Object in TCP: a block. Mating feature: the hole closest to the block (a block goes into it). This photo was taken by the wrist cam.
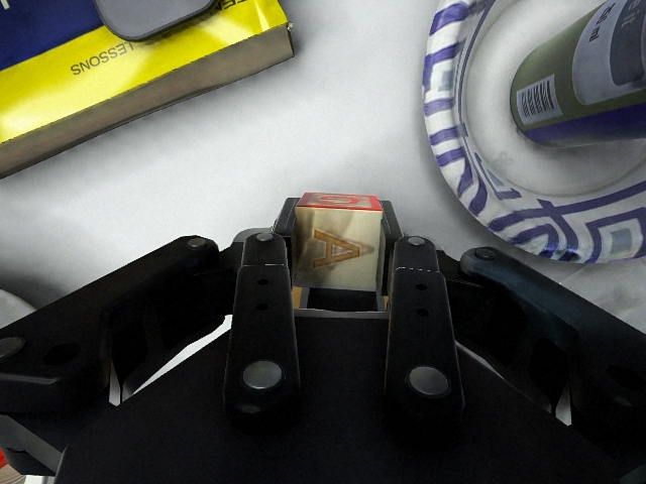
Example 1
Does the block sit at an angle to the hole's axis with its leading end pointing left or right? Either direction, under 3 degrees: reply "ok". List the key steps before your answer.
Leading end at (335, 274)
30 mm back along its center line: (339, 201)
If it were straight, that would be at (340, 208)
The difference has a component of 1.8 px left
At about 2.7 px/mm, that's 1.8 / 2.7 = 0.7 mm
Its back end leans asin(0.7 / 30) = 1° that way, so its leading end points right
Answer: ok

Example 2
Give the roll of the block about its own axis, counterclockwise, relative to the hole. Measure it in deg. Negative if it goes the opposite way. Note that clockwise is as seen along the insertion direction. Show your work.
Across its leading end, its midline runs from (297, 272) to (373, 277)
Matched to the hole, that would run from (297, 272) to (373, 276)
So it's rolled about 1° clockwise
Answer: -1

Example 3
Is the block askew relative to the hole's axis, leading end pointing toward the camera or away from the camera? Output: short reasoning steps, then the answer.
If it were straight, the block would be seen about 53° from end-on
It's seen about 69° from end-on
Its back end leans 69 - 53 = 16° away from the camera, so its leading end points toward the camera
Answer: toward

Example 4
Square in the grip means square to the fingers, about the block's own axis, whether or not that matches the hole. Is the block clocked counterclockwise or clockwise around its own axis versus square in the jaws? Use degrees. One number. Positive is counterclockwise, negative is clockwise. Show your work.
Across its leading end, its midline runs from (297, 272) to (373, 277)
Square in the fingers, that would run from (297, 273) to (373, 276)
So it's rolled about 2° clockwise
Answer: -2
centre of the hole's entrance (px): (342, 310)
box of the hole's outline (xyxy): [303, 286, 380, 339]
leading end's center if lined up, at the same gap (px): (345, 272)
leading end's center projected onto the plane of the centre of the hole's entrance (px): (332, 313)
